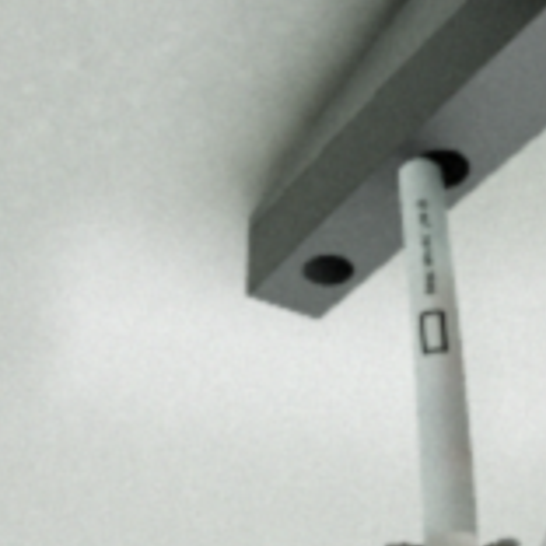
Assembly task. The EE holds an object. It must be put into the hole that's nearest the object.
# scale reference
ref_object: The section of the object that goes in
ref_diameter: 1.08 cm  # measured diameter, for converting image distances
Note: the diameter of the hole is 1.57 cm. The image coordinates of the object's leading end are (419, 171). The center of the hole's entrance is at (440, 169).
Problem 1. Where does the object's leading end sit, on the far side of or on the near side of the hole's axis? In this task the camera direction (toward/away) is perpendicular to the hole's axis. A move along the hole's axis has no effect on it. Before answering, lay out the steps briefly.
Leading end at (419, 171), hole at (440, 169)
Gap along the axis ≈ 4.9 mm
Pushed straight in, it lands at (418, 157)
Its miss has a component of 14.7 px to the near side
Scale that way ≈ 2.6 px/mm
Offset = 14.7 / 2.6 = 5.7 mm
So: Near side
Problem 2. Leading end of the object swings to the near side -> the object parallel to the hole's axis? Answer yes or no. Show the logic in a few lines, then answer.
Leading end at (419, 171)
50 mm back along its center line: (436, 332)
If it were straight, that would be at (438, 341)
The difference has a component of 8.2 px to the near side
At about 2.37 px/mm, that's 8.2 / 2.37 = 3.5 mm
Its tail end leans asin(3.5 / 50) = 4° that way, so its leading end points to the far side
So: Yes
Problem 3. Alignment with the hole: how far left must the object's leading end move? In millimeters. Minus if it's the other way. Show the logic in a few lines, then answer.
Leading end at (419, 171), hole at (440, 169)
Gap along the axis ≈ 4.9 mm
Pushed straight in, it lands at (418, 157)
Its miss has a component of 20.2 px left
Scale that way ≈ 3.87 px/mm
Offset = 20.2 / 3.87 = 5.2 mm
So: -5.2
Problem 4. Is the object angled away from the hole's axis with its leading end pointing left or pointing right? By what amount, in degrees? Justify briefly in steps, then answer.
Leading end at (419, 171)
50 mm back along its center line: (436, 332)
If it were straight, that would be at (438, 341)
The difference has a component of 0.7 px left
At about 4.56 px/mm, that's 0.7 / 4.56 = 0.2 mm
Its tail end leans asin(0.2 / 50) = 0° that way
So: 0°
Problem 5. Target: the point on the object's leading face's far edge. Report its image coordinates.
(421, 186)
